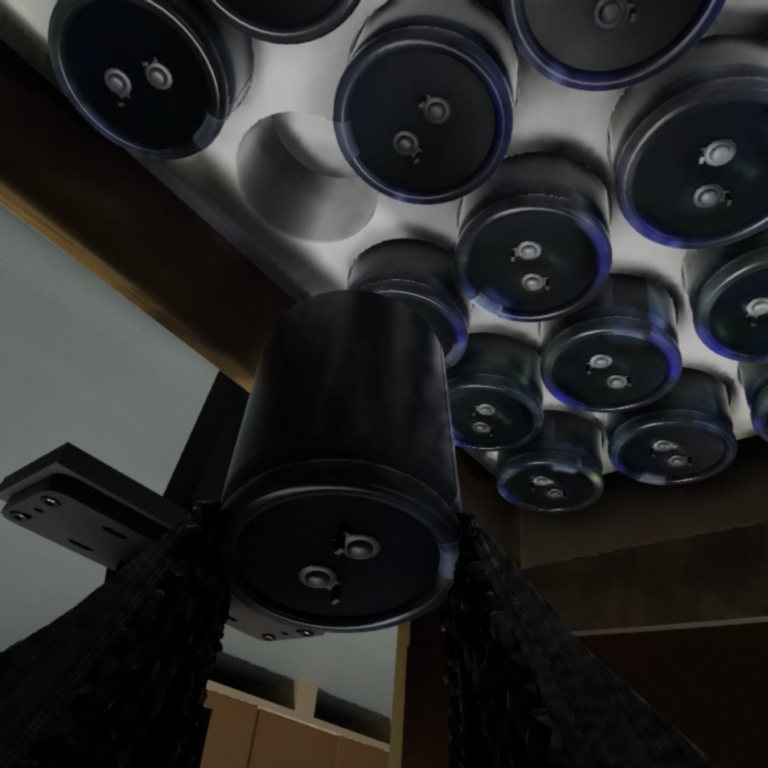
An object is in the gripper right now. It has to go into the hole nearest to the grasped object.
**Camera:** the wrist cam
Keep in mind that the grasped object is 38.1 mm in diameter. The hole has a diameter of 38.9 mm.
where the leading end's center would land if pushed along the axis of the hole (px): (397, 201)
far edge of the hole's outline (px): (291, 236)
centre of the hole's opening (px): (306, 183)
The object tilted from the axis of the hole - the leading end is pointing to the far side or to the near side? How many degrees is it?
far side, 15°
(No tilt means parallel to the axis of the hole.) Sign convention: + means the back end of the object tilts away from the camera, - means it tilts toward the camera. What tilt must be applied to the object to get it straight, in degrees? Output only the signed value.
+15
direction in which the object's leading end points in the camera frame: [0.01, -0.62, 0.78]
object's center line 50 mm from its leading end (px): (338, 567)
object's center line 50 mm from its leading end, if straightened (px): (290, 597)
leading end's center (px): (353, 366)
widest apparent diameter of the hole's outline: 150 px
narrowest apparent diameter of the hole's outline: 119 px
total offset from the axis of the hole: 25.4 mm
